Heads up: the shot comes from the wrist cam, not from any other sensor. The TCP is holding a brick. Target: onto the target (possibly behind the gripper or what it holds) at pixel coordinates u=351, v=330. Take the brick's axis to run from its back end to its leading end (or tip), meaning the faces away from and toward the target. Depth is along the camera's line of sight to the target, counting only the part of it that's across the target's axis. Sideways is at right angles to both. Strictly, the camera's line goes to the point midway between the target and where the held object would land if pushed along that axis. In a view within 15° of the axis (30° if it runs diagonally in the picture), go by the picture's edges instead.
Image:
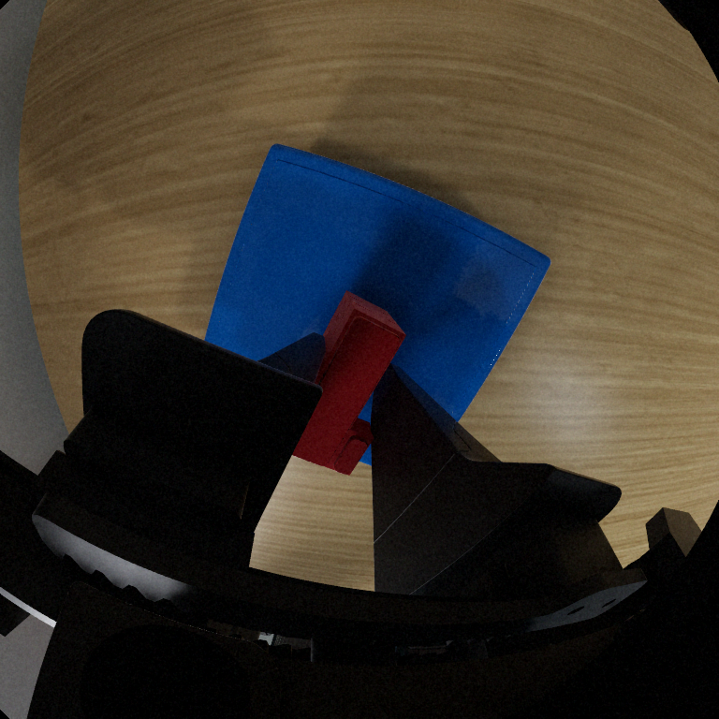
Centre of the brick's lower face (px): (334, 360)
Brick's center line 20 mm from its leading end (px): (337, 383)
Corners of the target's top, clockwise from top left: (270, 135), (551, 263), (414, 486), (193, 390)
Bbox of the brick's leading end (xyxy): [287, 290, 387, 421]
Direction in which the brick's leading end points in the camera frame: [-0.11, -0.35, 0.93]
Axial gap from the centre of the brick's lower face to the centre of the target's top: 5 mm
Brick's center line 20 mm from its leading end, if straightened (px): (323, 384)
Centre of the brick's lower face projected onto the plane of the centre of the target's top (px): (337, 354)

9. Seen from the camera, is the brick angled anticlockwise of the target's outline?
No

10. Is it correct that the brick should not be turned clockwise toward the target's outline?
Yes

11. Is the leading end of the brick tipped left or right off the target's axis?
Left

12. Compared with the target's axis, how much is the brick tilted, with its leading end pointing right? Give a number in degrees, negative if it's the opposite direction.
-11

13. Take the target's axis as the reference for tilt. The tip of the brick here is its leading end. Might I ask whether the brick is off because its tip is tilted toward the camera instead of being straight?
No

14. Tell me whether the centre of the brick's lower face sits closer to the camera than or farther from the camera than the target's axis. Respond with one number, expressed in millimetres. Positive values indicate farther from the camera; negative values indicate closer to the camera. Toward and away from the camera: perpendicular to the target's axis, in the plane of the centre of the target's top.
11

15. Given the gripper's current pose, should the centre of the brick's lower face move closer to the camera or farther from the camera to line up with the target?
Closer
